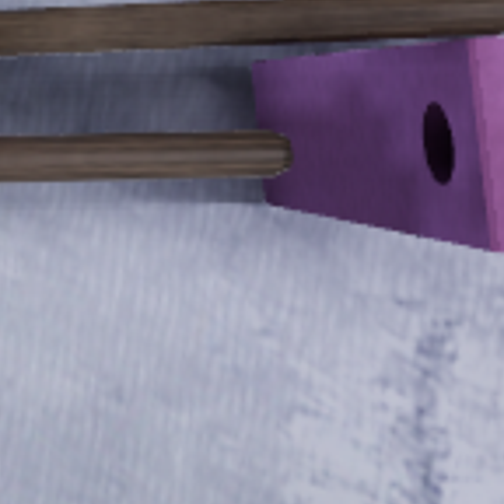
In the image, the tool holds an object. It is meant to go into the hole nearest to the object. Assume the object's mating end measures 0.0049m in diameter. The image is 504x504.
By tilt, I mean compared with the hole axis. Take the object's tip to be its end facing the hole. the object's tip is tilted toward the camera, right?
no

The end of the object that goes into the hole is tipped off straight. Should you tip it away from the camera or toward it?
toward

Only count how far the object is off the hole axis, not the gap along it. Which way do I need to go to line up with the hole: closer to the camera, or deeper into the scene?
Closer to the camera.

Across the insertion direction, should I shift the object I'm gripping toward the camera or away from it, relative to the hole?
I should shift it toward the camera.

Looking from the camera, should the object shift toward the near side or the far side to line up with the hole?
Near side
